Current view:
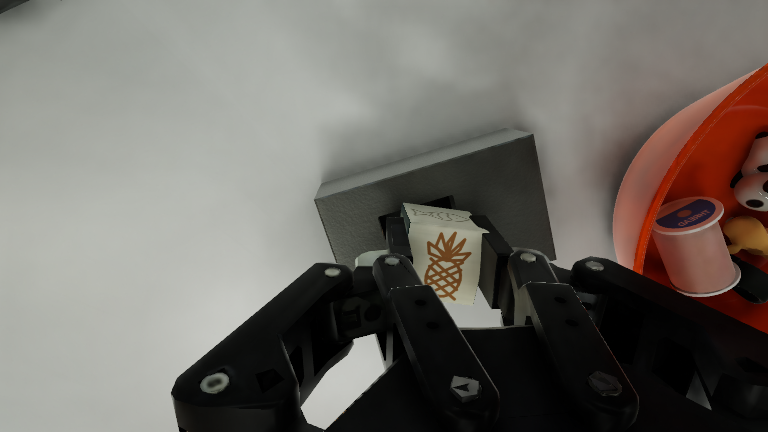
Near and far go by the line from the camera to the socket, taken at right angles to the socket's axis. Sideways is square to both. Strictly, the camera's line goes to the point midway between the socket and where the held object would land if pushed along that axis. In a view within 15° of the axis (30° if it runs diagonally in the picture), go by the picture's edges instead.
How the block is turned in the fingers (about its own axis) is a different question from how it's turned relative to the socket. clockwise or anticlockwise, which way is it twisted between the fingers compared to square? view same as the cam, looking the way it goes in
clockwise
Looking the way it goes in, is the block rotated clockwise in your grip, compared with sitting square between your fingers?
Yes
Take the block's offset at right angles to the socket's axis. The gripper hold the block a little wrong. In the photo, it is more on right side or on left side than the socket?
Right side
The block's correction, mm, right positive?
-2.4 mm
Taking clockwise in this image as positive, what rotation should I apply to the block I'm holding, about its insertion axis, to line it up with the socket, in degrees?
-25°
